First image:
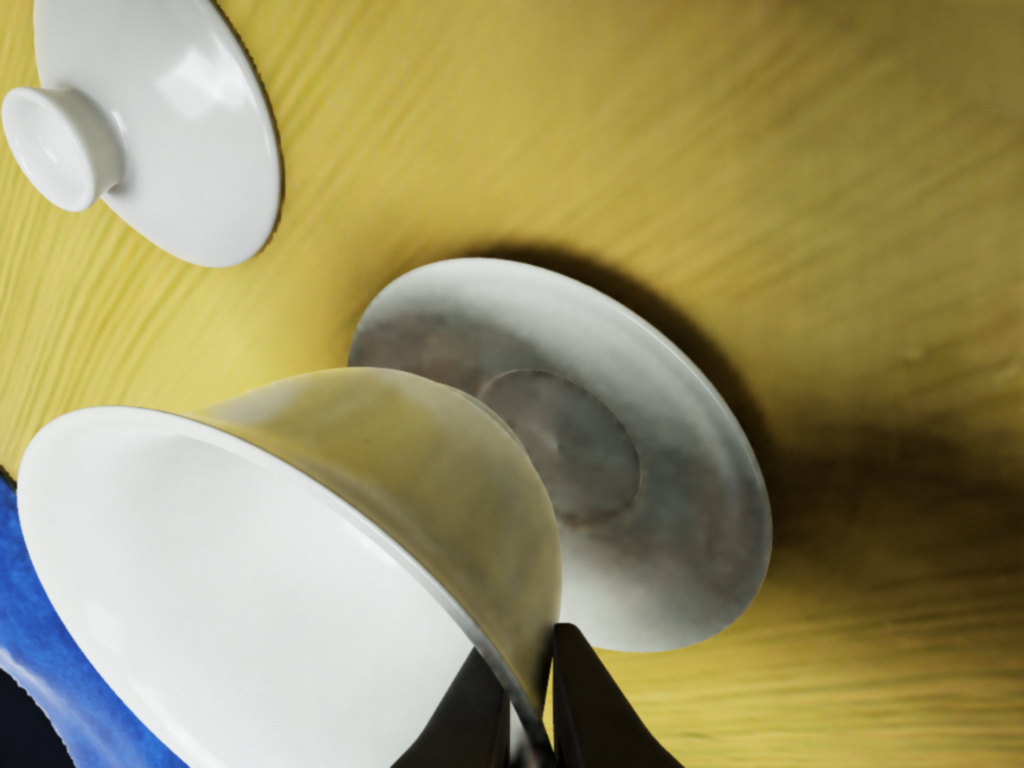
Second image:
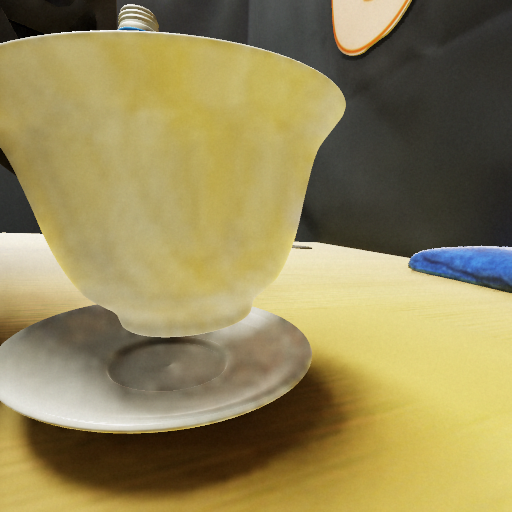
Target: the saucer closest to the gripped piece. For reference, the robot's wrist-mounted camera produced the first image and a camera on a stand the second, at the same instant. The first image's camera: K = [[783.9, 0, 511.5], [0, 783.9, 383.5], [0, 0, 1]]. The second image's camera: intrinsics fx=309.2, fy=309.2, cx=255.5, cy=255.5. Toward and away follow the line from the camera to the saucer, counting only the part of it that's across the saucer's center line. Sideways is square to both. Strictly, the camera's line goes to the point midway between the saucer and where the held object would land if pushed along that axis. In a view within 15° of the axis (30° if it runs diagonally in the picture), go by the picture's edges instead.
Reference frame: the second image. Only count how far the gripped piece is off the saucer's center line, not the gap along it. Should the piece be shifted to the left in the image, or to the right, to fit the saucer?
It should be shifted to the left.
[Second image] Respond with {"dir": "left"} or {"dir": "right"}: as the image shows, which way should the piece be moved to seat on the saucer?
{"dir": "left"}
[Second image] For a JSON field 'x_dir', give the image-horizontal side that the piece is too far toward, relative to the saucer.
right
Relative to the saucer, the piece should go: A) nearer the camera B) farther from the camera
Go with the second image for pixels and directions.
B
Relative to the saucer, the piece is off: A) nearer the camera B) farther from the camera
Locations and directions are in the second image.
A
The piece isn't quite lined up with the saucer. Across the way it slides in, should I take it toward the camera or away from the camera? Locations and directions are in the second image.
away
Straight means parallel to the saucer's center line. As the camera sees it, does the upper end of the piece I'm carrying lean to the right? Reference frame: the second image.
No
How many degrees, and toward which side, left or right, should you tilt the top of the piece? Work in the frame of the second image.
6 degrees, right
